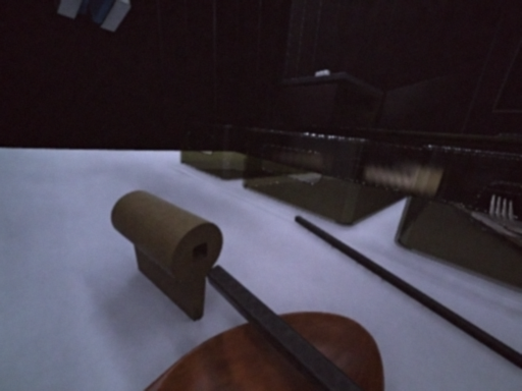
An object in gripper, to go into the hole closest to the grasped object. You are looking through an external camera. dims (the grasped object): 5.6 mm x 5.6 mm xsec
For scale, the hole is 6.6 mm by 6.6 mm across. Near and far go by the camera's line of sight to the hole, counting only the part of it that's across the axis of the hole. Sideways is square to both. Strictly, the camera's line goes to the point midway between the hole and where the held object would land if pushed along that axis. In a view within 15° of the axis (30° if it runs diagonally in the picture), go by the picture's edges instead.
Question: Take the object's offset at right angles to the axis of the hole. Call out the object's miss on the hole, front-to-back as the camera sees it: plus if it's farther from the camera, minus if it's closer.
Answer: +3.7 mm
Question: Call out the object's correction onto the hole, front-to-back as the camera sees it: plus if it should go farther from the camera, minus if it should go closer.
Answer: -3.7 mm
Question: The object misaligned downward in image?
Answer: Yes
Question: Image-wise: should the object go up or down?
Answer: Up
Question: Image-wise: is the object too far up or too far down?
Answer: Too far down
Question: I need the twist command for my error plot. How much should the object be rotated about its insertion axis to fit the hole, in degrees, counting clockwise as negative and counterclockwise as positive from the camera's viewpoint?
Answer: -14.8°
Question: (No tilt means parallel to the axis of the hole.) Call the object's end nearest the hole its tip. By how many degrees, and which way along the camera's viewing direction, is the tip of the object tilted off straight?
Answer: 3.2° away from the camera
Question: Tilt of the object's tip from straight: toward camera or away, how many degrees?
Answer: Away, 3.2°
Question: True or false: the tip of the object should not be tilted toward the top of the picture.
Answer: True
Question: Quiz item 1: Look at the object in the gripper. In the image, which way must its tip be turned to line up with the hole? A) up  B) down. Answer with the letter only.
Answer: B
